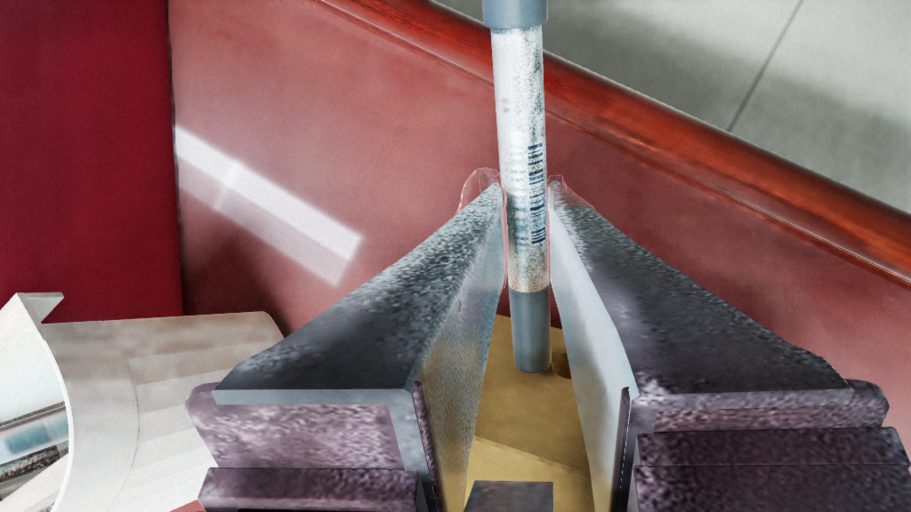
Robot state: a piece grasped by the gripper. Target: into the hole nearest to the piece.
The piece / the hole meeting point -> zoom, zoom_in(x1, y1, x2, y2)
zoom_in(460, 230, 670, 440)
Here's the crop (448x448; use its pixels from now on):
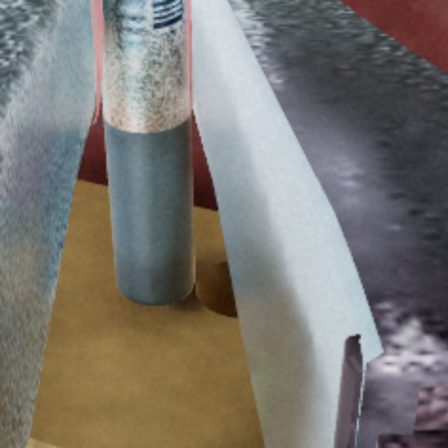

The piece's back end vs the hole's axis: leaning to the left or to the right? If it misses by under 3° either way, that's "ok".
ok

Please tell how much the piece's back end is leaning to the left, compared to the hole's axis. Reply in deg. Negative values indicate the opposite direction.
-1.3

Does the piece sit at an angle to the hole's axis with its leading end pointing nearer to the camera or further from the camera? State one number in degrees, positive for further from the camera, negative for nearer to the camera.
0.2

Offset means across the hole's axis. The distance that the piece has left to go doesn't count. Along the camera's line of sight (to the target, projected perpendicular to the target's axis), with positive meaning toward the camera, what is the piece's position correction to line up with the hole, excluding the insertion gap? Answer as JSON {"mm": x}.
{"mm": -2}

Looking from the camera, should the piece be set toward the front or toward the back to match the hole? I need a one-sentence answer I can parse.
It should be set toward the back.
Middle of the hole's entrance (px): (245, 287)
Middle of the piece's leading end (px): (155, 285)
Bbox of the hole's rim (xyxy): [195, 258, 296, 318]
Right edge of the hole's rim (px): (296, 285)
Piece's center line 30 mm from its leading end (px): (143, 44)
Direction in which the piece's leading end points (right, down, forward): [0.09, 0.88, 0.47]
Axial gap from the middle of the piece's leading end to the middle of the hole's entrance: 2 mm
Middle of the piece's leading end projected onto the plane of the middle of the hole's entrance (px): (156, 301)
